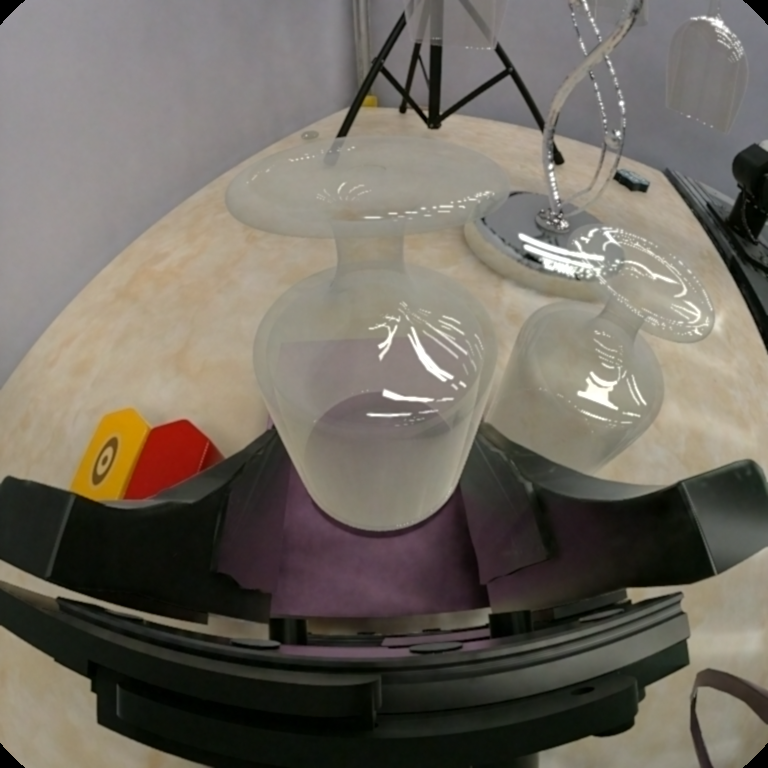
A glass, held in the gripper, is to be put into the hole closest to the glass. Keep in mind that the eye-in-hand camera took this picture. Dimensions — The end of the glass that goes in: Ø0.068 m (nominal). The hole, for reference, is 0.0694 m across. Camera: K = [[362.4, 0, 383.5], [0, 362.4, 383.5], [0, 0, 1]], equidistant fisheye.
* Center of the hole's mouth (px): (379, 458)
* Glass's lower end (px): (380, 452)
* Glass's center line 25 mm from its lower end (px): (378, 419)
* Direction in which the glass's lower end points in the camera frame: [0.02, 0.64, 0.77]
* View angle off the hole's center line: 24°
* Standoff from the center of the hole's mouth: 4.9 mm
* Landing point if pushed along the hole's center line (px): (380, 457)
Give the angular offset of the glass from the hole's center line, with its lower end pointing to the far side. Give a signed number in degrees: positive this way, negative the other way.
-4
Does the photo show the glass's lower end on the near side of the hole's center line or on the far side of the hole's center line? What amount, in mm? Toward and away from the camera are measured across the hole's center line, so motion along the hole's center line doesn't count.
Far side, 0.7 mm
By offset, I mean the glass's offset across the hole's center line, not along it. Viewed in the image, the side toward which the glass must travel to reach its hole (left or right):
Left
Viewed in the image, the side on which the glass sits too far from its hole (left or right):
Right
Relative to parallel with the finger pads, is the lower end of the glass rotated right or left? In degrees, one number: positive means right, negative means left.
-1
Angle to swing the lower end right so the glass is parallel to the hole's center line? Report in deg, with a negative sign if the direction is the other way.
0
